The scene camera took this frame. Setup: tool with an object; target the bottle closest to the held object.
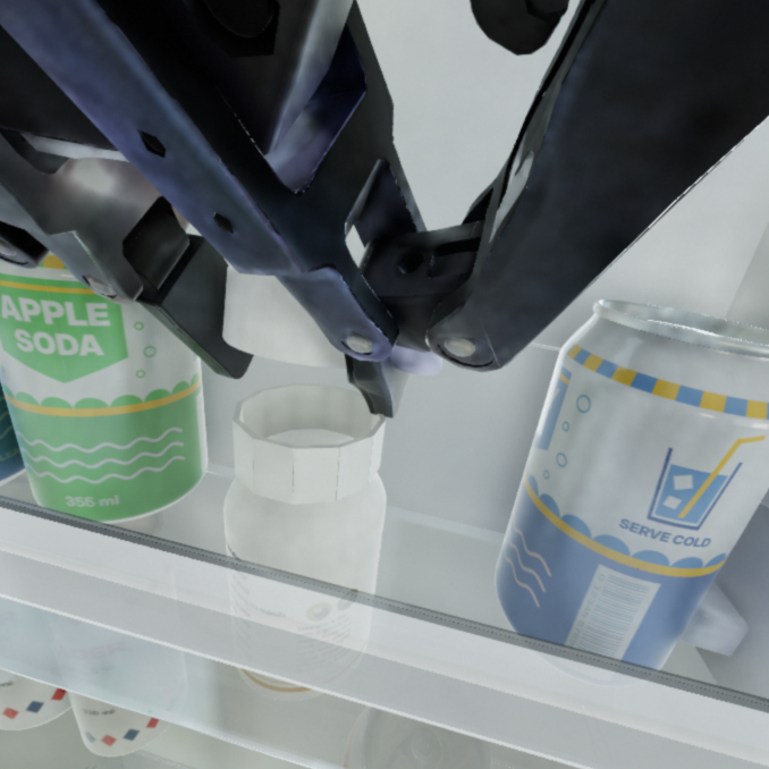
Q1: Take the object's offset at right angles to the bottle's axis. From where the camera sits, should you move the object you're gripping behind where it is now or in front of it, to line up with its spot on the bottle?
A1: In front

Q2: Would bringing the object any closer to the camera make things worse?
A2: No

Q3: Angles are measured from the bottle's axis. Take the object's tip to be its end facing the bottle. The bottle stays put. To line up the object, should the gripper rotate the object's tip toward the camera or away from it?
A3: Rotate the tip 6° away from the camera.

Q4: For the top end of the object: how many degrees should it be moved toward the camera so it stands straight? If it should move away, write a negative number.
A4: +6°

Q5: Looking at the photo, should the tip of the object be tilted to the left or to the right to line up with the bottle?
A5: To the right.
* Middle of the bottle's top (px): (312, 410)
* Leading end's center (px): (310, 347)
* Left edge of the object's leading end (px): (224, 335)
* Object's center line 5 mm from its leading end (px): (312, 329)
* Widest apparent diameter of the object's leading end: 167 px
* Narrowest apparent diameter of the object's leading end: 32 px
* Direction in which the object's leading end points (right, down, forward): [-0.19, 0.94, 0.28]
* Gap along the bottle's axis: 12.6 mm
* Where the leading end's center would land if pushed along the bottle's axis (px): (308, 388)
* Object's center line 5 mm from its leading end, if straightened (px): (311, 329)
